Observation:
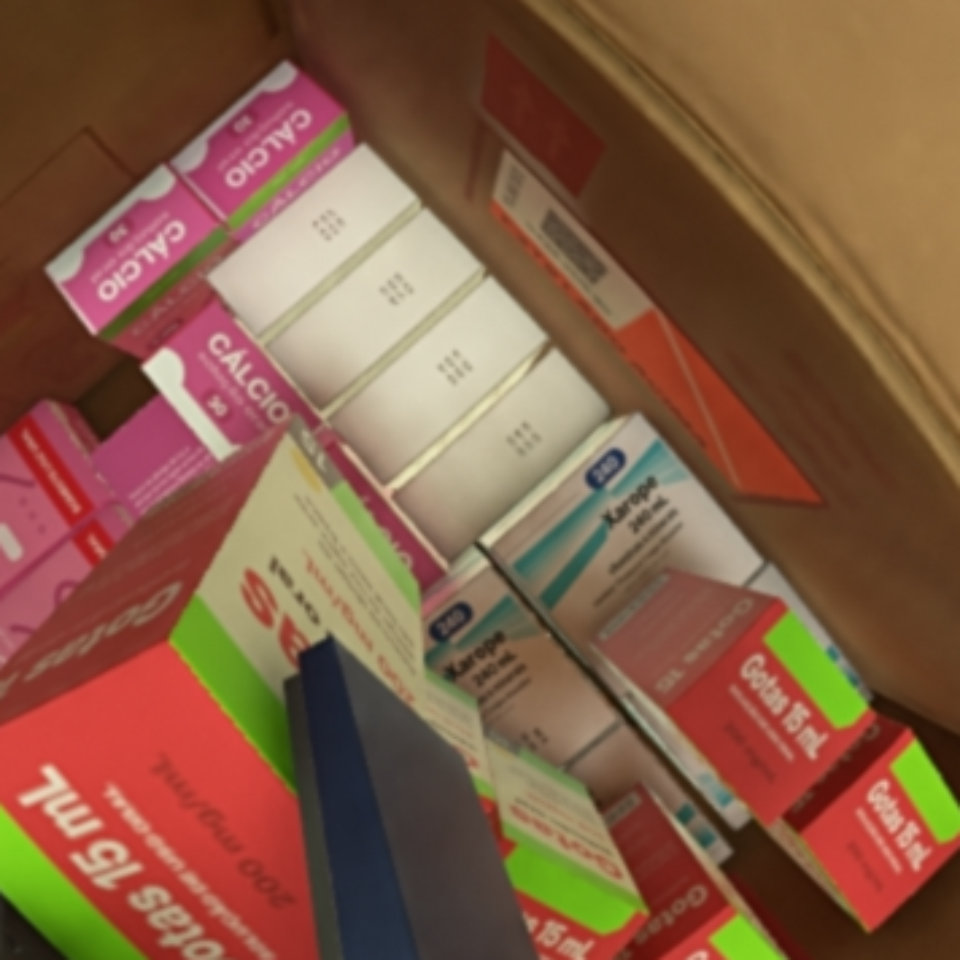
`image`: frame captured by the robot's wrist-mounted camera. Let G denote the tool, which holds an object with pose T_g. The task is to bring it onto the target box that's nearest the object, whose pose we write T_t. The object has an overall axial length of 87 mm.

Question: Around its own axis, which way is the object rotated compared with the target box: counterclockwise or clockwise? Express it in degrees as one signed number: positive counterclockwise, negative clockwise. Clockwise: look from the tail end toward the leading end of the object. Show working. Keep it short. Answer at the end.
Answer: Across its leading end, its midline runs from x=221, y=459 to x=343, y=629
Matched to the target box, that would run from x=210, y=467 to x=354, y=622
So it's rolled about 7° clockwise
Answer: -7
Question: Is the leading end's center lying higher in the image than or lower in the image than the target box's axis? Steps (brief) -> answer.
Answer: Leading end at x=283, y=547, target box at x=350, y=542
Gap along the axis ≈ 114.8 mm
Pushed straight on, it lands at x=347, y=525
Its miss has a component of 17.3 px up in the image
Scale that way ≈ 3.13 px/mm
Offset = 17.3 / 3.13 = 5.5 mm
Answer: higher
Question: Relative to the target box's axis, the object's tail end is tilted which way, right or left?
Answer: right
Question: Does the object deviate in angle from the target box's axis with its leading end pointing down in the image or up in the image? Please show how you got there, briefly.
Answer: Leading end at x=283, y=547
50 mm back along its center line: x=233, y=683
If it were straight, that would be at x=212, y=570
The difference has a component of 115.0 px down in the image
At about 7.81 px/mm, that's 115.0 / 7.81 = 14.7 mm
Its tail end leans asin(14.7 / 50) = 17° that way, so its leading end points up in the image
Answer: up
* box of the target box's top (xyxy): [260, 441, 445, 634]
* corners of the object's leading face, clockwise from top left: x=149, y=506, x=296, y=409, x=420, y=584, x=271, y=669
